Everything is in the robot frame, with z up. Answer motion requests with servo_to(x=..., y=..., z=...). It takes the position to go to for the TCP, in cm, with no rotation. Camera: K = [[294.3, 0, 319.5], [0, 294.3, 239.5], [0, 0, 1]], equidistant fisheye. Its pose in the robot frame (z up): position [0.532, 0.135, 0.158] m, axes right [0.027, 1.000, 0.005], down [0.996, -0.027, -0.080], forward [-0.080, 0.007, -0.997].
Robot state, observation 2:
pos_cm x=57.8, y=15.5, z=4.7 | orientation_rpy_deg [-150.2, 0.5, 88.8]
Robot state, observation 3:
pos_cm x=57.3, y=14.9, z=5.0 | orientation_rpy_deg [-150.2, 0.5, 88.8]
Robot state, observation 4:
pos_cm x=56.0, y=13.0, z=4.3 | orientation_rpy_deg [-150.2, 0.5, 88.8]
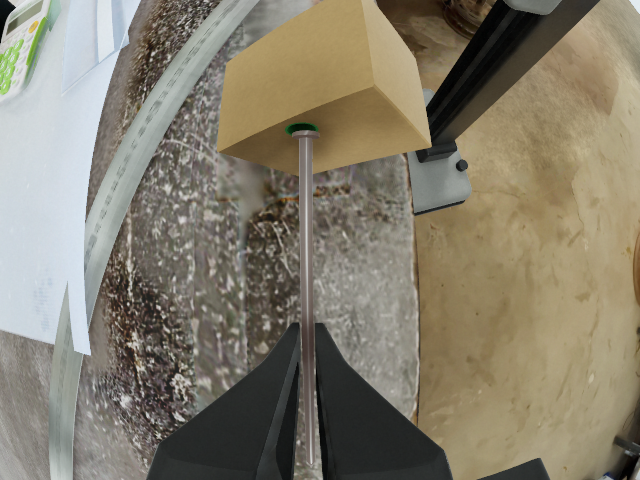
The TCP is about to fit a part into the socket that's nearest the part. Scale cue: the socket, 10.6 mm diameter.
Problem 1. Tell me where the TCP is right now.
x=56.0, y=13.0, z=4.3
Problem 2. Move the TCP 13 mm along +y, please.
servo_to(x=56.0, y=14.3, z=4.3)
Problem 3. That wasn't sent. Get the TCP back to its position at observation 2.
servo_to(x=57.8, y=15.5, z=4.7)
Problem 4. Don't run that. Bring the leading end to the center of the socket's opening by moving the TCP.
servo_to(x=55.9, y=12.8, z=4.1)
